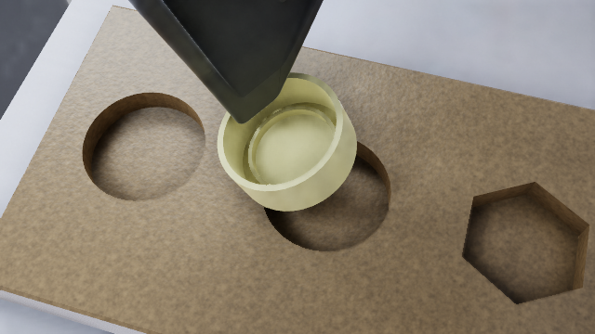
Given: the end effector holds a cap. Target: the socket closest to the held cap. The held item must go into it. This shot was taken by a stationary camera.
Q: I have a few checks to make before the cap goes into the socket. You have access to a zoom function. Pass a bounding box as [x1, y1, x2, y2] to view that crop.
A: [160, 4, 490, 334]
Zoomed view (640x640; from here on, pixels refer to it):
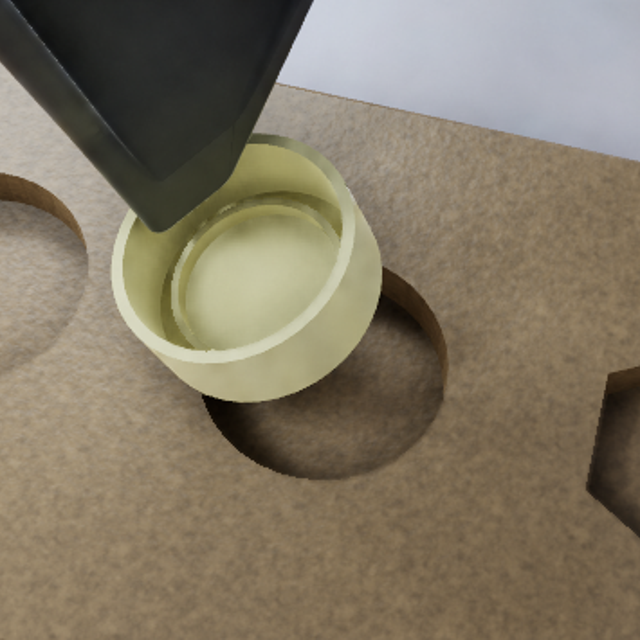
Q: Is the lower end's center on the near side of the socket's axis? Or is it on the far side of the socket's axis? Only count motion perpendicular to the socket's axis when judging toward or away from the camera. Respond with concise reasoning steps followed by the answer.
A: Lower end at (266, 292), socket at (322, 361)
Gap along the axis ≈ 9.0 mm
Pushed straight in, it lands at (268, 323)
Its miss has a component of 40.2 px to the far side
Scale that way ≈ 6.81 px/mm
Offset = 40.2 / 6.81 = 5.9 mm
=> Far side
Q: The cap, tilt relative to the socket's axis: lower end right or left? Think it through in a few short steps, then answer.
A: Lower end at (266, 292)
10 mm back along its center line: (238, 255)
If it were straight, that would be at (263, 253)
The difference has a component of 24.8 px left
At about 8.29 px/mm, that's 24.8 / 8.29 = 3.0 mm
Its top leans asin(3.0 / 10) = 17° that way, so its lower end points right
=> Right
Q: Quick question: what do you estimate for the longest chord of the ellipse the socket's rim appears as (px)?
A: 250
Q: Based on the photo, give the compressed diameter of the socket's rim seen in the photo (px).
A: 226
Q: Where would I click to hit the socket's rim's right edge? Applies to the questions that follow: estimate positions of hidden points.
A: (448, 356)
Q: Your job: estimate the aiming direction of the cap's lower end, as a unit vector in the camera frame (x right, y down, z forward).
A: [0.33, 0.42, 0.84]
